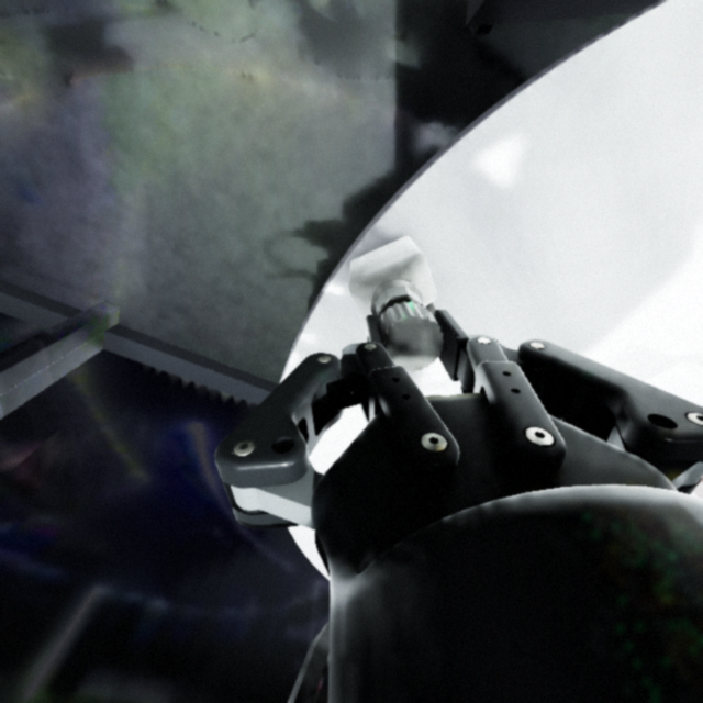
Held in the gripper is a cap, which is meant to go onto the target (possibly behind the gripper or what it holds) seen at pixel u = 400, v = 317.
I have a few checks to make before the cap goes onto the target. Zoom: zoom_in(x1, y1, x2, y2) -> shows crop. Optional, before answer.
zoom_in(350, 270, 460, 380)
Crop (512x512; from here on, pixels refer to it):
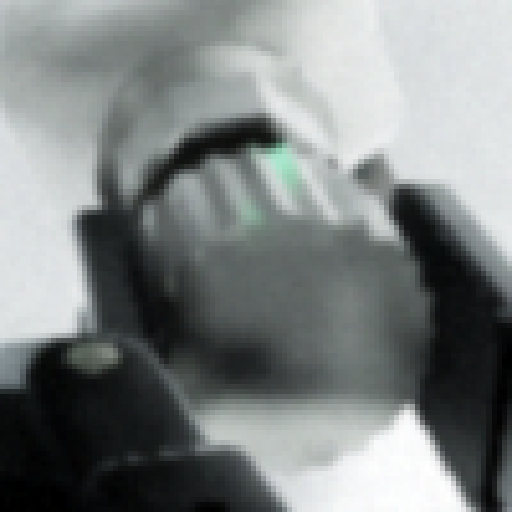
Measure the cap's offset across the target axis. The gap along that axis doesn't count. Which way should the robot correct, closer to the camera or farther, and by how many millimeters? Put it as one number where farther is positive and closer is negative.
-4.3 mm
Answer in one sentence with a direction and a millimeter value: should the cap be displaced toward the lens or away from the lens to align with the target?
It should be displaced 4.3 mm toward the lens.
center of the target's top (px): (233, 222)
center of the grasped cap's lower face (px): (254, 278)
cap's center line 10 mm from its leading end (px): (271, 316)
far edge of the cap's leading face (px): (287, 394)
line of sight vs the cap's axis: 27 deg
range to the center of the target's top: 17.8 cm
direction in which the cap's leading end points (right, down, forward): [-0.04, -0.48, 0.88]
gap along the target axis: 7.5 mm
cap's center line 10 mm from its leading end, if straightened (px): (265, 317)
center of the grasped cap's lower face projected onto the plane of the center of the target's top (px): (246, 252)
